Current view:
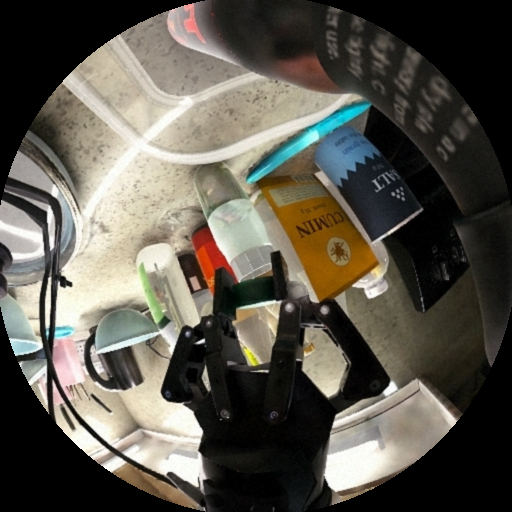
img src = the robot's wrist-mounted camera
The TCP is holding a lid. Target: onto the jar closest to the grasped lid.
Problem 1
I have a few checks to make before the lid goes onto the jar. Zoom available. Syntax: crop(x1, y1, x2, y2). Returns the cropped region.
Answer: crop(210, 220, 310, 320)
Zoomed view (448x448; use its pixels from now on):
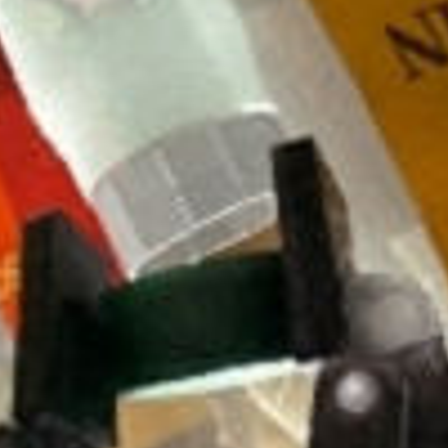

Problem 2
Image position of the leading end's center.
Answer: (211, 282)

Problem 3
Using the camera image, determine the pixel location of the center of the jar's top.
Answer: (220, 233)

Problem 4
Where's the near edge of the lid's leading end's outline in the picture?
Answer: (199, 257)

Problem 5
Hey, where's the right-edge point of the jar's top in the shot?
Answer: (313, 186)

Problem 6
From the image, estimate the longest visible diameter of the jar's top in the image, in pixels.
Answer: 208

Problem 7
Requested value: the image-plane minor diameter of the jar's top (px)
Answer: 32

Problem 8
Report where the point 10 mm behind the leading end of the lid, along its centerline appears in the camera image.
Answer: (222, 337)

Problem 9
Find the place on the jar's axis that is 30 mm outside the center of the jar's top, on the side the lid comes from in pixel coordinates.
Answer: (300, 389)

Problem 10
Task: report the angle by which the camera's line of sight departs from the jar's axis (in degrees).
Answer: 81

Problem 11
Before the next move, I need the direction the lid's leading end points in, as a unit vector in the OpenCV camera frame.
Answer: [-0.20, -0.92, 0.34]

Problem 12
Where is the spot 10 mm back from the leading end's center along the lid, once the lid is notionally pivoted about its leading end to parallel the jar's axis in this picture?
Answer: (236, 332)

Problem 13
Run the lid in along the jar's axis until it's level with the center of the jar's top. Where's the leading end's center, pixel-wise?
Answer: (195, 251)

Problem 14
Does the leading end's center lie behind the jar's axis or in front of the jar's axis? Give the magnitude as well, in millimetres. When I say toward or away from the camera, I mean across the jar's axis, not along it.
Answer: Unclear from this view: probably between 12.0 mm in front and 9.0 mm behind. A closer look or another angle would help.

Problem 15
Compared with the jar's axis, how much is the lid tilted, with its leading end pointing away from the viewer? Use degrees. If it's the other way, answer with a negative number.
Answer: 6

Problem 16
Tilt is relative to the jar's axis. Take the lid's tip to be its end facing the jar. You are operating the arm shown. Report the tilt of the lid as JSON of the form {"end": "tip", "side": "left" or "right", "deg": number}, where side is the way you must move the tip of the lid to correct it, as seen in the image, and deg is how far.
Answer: {"end": "tip", "side": "left", "deg": 14}

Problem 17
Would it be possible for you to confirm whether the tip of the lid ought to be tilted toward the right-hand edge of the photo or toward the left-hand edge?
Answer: It ought to be tilted toward the left-hand edge.

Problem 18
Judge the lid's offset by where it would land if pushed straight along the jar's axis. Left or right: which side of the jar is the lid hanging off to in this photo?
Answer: left

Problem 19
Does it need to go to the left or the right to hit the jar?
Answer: right
